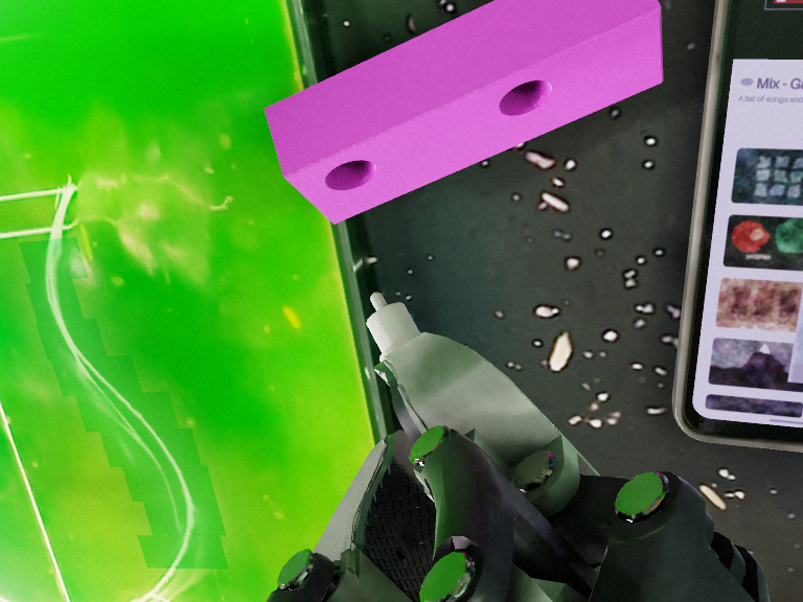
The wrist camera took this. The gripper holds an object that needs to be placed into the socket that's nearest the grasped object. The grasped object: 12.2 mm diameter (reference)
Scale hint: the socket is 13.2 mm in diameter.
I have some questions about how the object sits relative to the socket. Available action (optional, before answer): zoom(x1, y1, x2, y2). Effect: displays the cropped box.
zoom(170, 120, 470, 420)
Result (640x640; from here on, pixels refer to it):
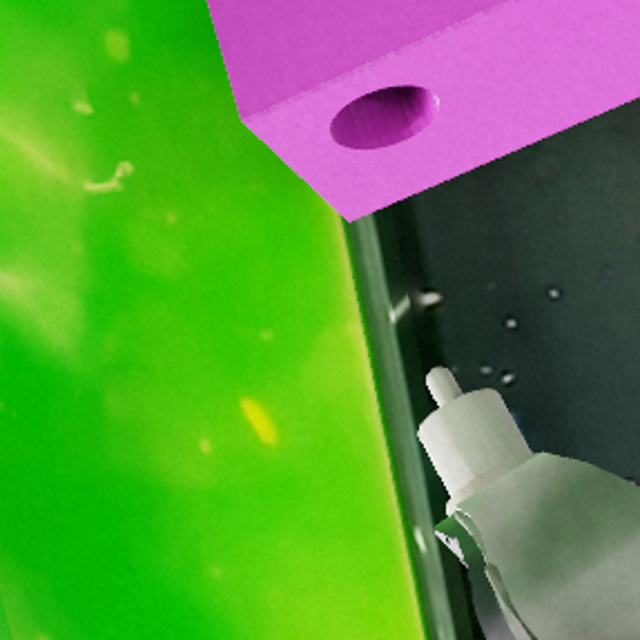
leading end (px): x=433, y=368
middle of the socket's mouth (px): x=384, y=118
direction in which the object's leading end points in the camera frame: [-0.45, -0.82, 0.35]
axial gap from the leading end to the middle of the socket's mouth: 32.0 mm
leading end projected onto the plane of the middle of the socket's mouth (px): x=357, y=124
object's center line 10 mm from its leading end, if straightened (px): x=459, y=451
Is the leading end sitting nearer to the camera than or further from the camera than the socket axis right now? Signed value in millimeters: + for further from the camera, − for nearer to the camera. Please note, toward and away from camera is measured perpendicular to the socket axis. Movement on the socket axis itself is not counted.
-0.6
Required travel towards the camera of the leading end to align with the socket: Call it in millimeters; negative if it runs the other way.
-0.6
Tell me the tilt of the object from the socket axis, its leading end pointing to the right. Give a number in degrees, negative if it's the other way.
-10
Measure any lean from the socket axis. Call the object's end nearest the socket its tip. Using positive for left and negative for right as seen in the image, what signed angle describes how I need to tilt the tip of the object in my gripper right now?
-10°
